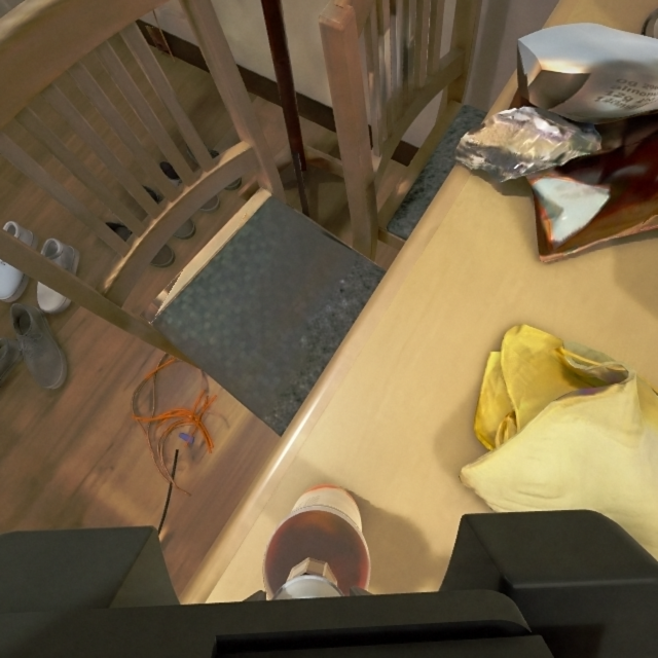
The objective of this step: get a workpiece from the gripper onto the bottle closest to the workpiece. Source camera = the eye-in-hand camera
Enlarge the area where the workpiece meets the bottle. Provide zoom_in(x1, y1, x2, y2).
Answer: zoom_in(240, 458, 440, 658)
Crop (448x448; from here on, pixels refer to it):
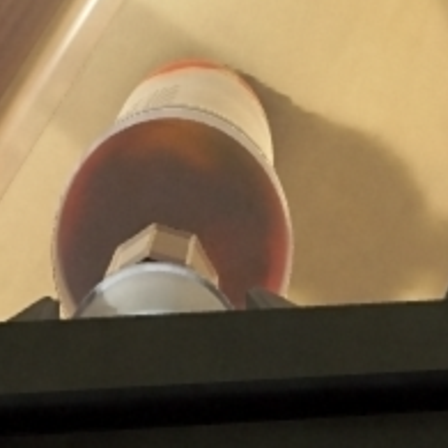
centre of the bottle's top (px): (153,318)
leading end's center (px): (153,372)
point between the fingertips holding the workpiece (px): (146,319)
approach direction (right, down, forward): [0.05, 0.29, 0.96]
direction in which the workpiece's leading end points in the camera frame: [-0.05, 0.32, 0.95]
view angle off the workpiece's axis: 19°
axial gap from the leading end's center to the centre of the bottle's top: 42.9 mm
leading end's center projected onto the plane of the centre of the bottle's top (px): (173,282)

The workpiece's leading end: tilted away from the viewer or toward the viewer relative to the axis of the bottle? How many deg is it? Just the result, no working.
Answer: away, 3°

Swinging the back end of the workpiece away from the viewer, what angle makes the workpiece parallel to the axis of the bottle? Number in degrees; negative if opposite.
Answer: 3

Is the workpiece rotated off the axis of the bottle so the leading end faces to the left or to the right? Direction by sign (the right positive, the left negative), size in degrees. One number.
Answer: -5

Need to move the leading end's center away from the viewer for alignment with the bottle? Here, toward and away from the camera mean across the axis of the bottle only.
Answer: yes

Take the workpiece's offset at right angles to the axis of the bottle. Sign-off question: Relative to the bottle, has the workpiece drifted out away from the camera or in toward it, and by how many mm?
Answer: In toward the camera, 7.4 mm
